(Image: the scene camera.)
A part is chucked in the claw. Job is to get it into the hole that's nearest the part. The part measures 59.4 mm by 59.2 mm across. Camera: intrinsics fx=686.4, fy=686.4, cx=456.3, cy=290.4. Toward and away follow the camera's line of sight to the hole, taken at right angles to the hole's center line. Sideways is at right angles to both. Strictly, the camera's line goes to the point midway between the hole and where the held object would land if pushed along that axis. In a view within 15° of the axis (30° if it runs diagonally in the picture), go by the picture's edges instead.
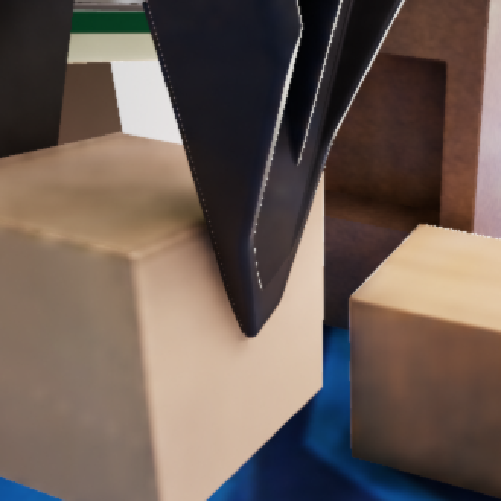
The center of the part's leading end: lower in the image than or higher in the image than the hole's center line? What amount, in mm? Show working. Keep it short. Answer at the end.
Leading end at (224, 262), hole at (360, 142)
Gap along the axis ≈ 85.8 mm
Pushed straight in, it lands at (369, 167)
Its miss has a component of 26.7 px toward the bottom of the picture
Scale that way ≈ 2.84 px/mm
Offset = 26.7 / 2.84 = 9.4 mm
Answer: Lower, 9.4 mm

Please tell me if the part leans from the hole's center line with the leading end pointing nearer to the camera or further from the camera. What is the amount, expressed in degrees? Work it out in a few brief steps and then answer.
Leading end at (224, 262)
50 mm back along its center line: (64, 347)
If it were straight, that would be at (68, 363)
The difference has a component of 6.3 px nearer to the camera
At about 2.98 px/mm, that's 6.3 / 2.98 = 2.1 mm
Its tail end leans asin(2.1 / 50) = 2° that way, so its leading end points further from the camera
Answer: Further, 2°

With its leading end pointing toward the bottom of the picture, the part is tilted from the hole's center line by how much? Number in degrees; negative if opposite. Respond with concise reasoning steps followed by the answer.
Leading end at (224, 262)
50 mm back along its center line: (64, 347)
If it were straight, that would be at (68, 363)
The difference has a component of 16.1 px toward the top of the picture
At about 5.2 px/mm, that's 16.1 / 5.2 = 3.1 mm
Its tail end leans asin(3.1 / 50) = 4° that way, so its leading end points toward the bottom of the picture
Answer: 4
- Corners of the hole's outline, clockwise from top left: (277, 39), (447, 61), (438, 238), (289, 208)
